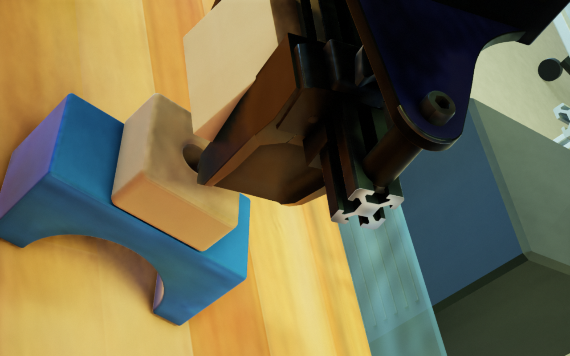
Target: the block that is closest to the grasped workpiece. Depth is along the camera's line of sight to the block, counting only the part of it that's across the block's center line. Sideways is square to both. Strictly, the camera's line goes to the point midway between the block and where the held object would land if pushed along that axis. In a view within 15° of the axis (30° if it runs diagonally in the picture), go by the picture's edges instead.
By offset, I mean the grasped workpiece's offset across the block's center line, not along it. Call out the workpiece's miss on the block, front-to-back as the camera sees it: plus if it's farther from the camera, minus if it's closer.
-3 mm
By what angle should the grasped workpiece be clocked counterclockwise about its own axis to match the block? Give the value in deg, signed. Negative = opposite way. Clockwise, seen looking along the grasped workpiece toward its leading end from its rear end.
-11
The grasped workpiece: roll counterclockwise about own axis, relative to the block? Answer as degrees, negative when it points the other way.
11
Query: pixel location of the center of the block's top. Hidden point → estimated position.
(197, 157)
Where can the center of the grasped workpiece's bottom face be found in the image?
(235, 106)
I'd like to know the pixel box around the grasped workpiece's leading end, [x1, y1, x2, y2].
[182, 37, 289, 175]
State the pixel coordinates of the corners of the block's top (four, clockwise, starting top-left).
(155, 87), (244, 143), (240, 229), (142, 173)
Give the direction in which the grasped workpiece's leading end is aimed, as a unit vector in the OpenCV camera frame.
[-0.67, 0.51, 0.54]
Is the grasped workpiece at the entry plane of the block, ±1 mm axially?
no
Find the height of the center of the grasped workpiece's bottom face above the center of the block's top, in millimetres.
20
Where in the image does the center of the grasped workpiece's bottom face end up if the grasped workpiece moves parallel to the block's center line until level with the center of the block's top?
(183, 152)
